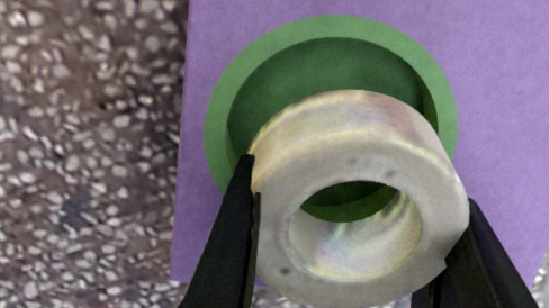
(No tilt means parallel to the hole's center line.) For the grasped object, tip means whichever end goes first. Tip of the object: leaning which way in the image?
Right
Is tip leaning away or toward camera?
toward
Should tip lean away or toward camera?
away
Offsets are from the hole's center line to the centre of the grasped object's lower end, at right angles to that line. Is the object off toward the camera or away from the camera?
away from the camera
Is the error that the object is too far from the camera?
Yes
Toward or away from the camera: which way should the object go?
Toward the camera
